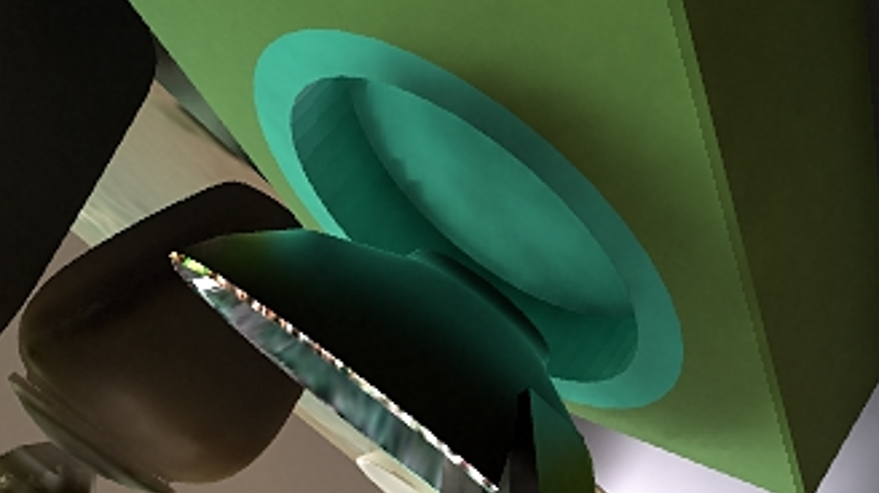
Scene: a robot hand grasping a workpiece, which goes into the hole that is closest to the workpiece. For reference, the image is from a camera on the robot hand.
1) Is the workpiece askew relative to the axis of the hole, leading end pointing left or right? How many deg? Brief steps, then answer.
Leading end at [481, 306]
20 mm back along its center line: [408, 398]
If it were straight, that would be at [411, 397]
The difference has a component of 1.9 px left
At about 6.09 px/mm, that's 1.9 / 6.09 = 0.3 mm
Its rear end leans asin(0.3 / 20) = 1° that way, so its leading end points right
Final answer: Right, 1°
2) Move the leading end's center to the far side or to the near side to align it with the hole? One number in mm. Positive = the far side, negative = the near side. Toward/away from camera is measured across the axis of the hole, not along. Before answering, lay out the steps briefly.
Leading end at [481, 306], hole at [456, 249]
Gap along the axis ≈ 7.1 mm
Pushed straight in, it lands at [504, 276]
Its miss has a component of 9.1 px to the near side
Scale that way ≈ 2.35 px/mm
Offset = 9.1 / 2.35 = 3.9 mm
Final answer: 3.9
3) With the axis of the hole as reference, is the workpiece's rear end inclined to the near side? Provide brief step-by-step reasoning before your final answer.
If it were straight, the workpiece would be seen about 68° from end-on
It's seen about 76° from end-on
Its rear end leans 76 - 68 = 8° to the far side, so its leading end points to the near side
Final answer: No
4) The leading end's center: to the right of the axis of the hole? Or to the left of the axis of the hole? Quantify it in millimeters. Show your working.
Leading end at [481, 306], hole at [456, 249]
Gap along the axis ≈ 7.1 mm
Pushed straight in, it lands at [504, 276]
Its miss has a component of 54.4 px right
Scale that way ≈ 5.79 px/mm
Offset = 54.4 / 5.79 = 9.4 mm
Final answer: Right, 9.4 mm
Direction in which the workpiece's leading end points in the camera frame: [0.61, -0.78, 0.16]
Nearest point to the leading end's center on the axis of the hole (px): [433, 278]
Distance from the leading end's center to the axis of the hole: 10.2 mm
